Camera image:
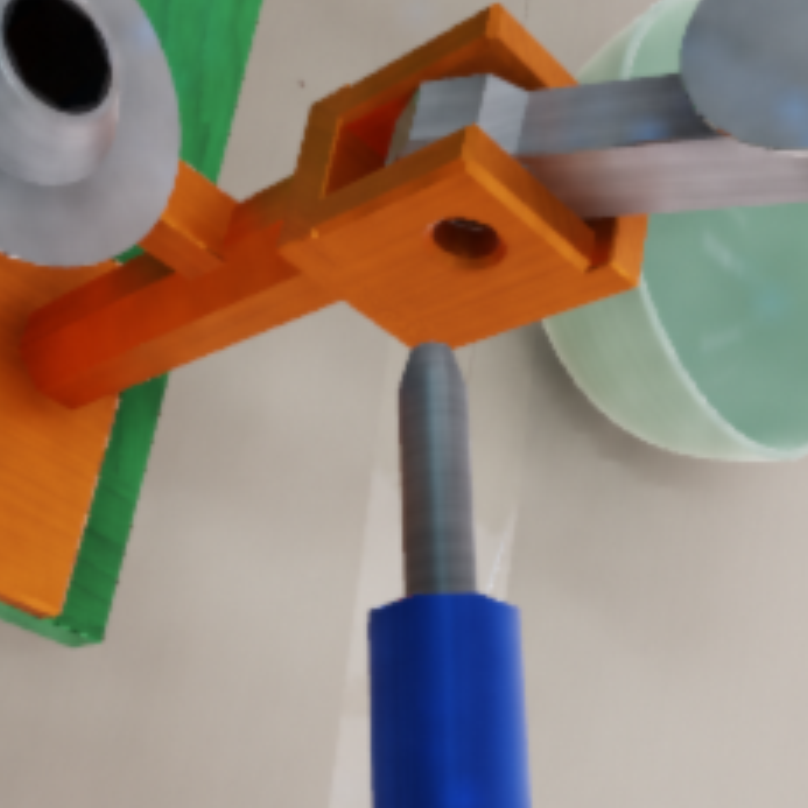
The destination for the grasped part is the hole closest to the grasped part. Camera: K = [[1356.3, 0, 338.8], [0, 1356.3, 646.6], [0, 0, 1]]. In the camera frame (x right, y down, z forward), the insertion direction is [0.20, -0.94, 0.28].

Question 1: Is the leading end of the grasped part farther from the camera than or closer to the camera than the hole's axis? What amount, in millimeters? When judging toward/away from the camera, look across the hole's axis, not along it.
closer, 8 mm
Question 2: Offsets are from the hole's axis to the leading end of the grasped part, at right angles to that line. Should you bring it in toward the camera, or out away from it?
Out away from it
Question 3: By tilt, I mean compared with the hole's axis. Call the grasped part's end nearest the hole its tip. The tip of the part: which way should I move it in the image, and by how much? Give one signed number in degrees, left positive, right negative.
-12°
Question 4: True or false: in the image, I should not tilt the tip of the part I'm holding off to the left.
True
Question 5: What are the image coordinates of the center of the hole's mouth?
(464, 243)
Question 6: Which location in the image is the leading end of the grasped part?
(430, 350)
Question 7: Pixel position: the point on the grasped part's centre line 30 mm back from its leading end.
(444, 684)
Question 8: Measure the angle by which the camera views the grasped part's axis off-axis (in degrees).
60°
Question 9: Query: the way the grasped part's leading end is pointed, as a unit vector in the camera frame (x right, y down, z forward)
[-0.02, -0.95, 0.31]
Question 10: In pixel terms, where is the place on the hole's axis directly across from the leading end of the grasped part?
(433, 396)
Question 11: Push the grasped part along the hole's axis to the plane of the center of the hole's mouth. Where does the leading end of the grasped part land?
(463, 189)
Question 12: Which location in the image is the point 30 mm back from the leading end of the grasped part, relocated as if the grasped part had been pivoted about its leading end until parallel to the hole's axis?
(364, 679)
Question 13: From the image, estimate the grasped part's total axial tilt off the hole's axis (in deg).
12°
